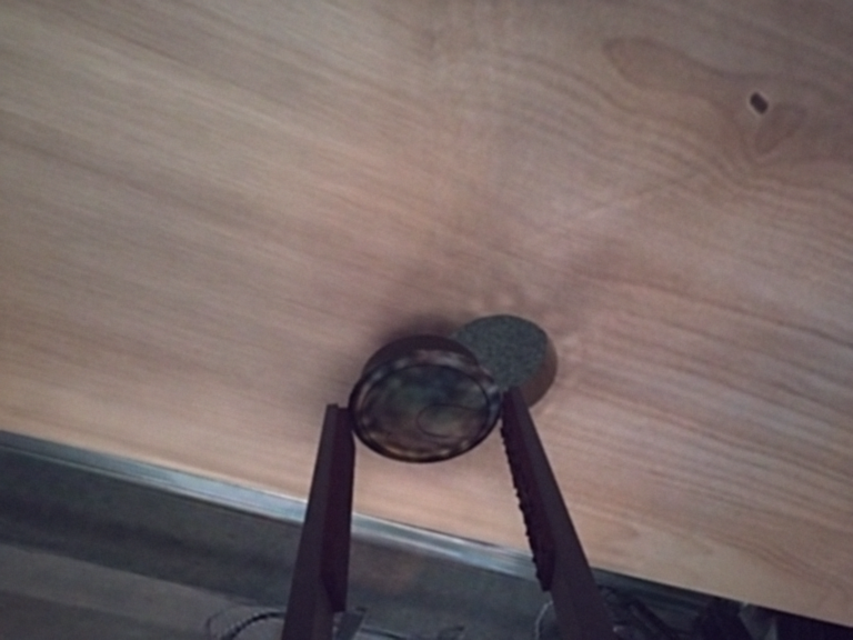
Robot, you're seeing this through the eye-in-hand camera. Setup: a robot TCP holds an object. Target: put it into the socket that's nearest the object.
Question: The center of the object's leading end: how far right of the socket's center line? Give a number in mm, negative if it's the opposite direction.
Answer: -26.3

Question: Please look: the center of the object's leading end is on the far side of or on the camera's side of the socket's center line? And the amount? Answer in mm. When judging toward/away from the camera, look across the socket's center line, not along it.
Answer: Camera's side, 5.9 mm

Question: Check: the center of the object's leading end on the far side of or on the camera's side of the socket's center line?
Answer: Camera's side

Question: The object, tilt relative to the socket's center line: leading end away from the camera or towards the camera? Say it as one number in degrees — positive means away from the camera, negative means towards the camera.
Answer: -6

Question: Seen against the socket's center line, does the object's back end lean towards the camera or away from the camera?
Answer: Away
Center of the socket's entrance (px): (495, 370)
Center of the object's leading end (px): (421, 384)
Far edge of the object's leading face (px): (431, 427)
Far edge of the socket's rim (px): (502, 419)
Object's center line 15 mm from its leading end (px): (424, 416)
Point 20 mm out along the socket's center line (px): (505, 404)
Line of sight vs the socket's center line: 35°

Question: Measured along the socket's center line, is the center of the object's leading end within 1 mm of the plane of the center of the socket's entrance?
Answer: No
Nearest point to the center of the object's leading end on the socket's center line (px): (500, 385)
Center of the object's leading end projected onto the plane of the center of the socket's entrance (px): (421, 369)
